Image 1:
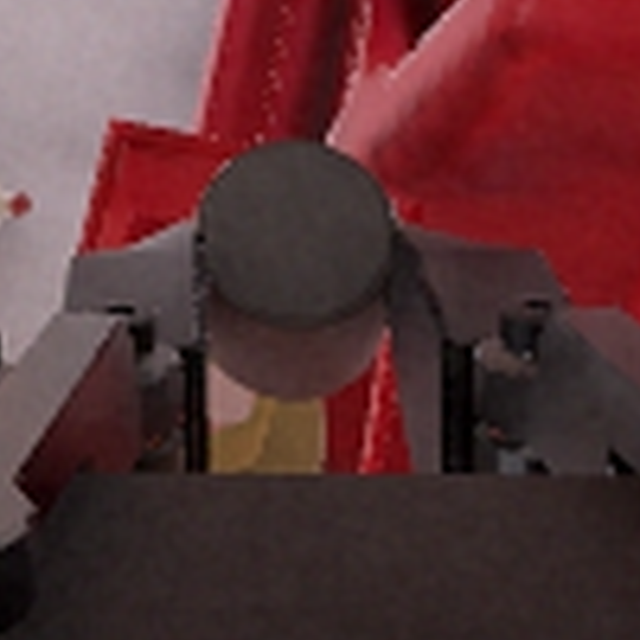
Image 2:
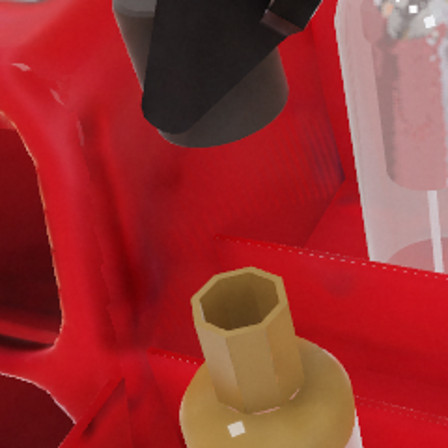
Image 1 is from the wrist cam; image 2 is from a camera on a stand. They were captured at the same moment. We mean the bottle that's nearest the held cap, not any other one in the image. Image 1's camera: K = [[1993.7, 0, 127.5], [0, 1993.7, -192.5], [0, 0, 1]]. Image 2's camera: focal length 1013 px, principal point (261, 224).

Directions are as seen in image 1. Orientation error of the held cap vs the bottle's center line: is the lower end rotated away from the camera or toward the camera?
Toward

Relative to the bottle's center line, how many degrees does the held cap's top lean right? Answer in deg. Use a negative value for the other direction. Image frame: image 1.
0

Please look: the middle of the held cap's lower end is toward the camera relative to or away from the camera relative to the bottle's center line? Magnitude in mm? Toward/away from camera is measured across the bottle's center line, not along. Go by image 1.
0.7 mm toward

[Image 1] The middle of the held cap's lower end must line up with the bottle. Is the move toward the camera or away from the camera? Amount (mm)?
0.7 mm away
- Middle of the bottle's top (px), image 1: (206, 378)
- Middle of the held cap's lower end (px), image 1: (290, 311)
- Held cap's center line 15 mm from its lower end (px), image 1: (294, 259)
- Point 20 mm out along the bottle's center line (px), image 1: (205, 333)
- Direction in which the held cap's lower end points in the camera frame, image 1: [0.04, 0.58, 0.81]
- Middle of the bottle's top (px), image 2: (239, 301)
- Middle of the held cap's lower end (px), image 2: (223, 110)
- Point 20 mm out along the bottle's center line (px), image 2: (215, 210)
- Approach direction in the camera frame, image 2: [0.18, 0.77, 0.61]
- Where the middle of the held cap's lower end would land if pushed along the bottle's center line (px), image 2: (259, 263)
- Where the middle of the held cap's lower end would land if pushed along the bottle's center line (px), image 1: (283, 387)

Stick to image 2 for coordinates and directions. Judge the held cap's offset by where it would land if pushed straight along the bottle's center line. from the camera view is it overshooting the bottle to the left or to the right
to the right

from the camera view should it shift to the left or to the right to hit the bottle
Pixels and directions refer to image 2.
to the left

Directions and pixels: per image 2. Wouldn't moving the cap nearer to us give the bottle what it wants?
Yes

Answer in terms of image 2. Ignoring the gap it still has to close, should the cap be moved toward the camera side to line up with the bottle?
Yes
